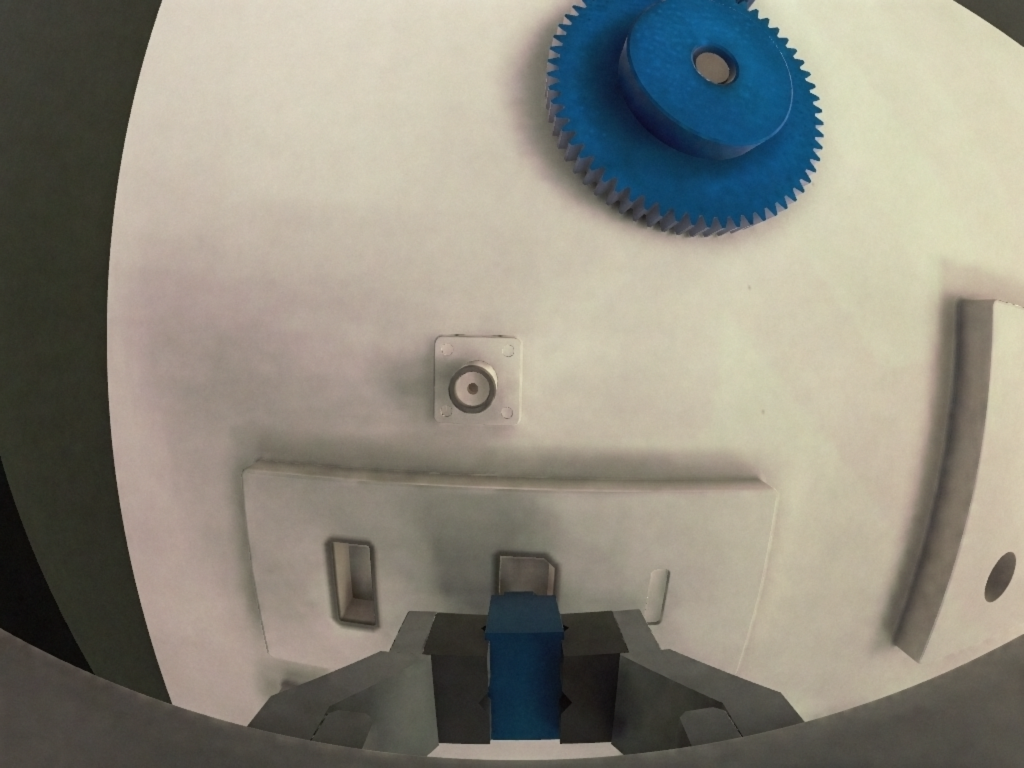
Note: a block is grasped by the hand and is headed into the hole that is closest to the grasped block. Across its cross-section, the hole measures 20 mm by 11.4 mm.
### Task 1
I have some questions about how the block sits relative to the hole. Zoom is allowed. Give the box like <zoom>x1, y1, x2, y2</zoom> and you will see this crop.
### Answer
<zoom>350, 448, 670, 768</zoom>
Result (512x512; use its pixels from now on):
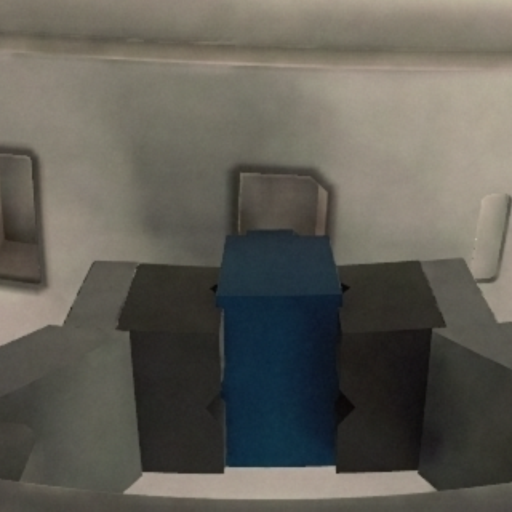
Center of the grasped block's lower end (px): (278, 287)
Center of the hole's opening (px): (281, 241)
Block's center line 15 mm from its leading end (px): (280, 340)
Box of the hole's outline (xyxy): [236, 174, 327, 302]
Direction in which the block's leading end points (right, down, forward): [0.01, 0.07, 1.00]
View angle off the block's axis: 23.9 degrees
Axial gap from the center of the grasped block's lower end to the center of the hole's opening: 5 mm
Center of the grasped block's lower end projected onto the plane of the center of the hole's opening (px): (278, 269)
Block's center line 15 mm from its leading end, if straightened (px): (280, 359)
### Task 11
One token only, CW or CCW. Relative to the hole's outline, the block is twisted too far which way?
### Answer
CCW
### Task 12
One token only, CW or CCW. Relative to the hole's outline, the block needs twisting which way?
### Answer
CW
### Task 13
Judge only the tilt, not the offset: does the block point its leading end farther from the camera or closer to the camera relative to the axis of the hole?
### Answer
Farther
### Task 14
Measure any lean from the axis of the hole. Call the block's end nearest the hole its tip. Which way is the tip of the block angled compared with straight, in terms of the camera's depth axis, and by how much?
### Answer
Away from the camera, 10.2°
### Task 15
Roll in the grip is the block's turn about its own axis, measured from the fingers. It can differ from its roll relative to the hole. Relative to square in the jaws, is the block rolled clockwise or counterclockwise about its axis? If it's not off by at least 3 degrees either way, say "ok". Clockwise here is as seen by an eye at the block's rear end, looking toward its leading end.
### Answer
ok
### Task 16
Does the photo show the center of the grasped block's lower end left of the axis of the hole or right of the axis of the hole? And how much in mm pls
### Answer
1 mm left
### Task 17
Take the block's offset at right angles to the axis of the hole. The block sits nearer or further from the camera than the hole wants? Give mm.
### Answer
Further, 4 mm.
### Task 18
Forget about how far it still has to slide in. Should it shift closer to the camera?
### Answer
Yes
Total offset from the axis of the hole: 4 mm
